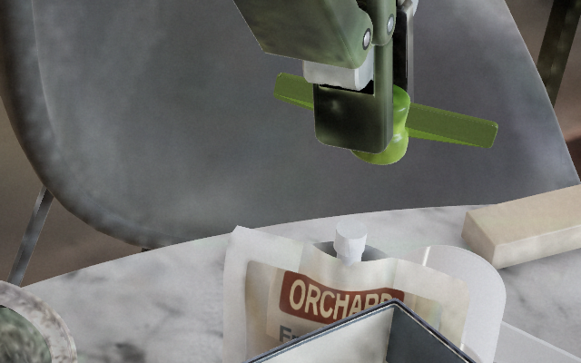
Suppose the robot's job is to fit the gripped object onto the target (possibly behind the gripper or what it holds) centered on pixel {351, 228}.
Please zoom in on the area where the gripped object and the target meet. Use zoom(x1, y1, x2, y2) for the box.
zoom(280, 90, 460, 270)
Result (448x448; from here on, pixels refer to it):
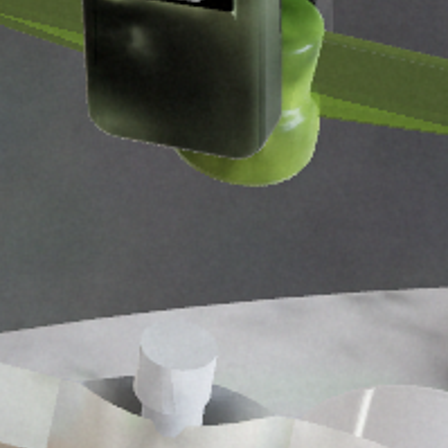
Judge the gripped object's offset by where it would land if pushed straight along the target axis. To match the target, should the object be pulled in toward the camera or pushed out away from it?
Pushed out
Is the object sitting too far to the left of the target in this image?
No
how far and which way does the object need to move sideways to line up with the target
2.9 mm left
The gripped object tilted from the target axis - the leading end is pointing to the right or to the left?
left
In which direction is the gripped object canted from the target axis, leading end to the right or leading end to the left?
left
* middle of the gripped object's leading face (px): (235, 147)
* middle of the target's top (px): (179, 344)
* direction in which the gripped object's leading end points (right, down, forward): [-0.16, 0.74, 0.66]
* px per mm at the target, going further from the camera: 5.1
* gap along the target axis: 3.38 cm
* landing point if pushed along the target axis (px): (200, 361)
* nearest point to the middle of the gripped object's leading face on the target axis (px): (213, 131)
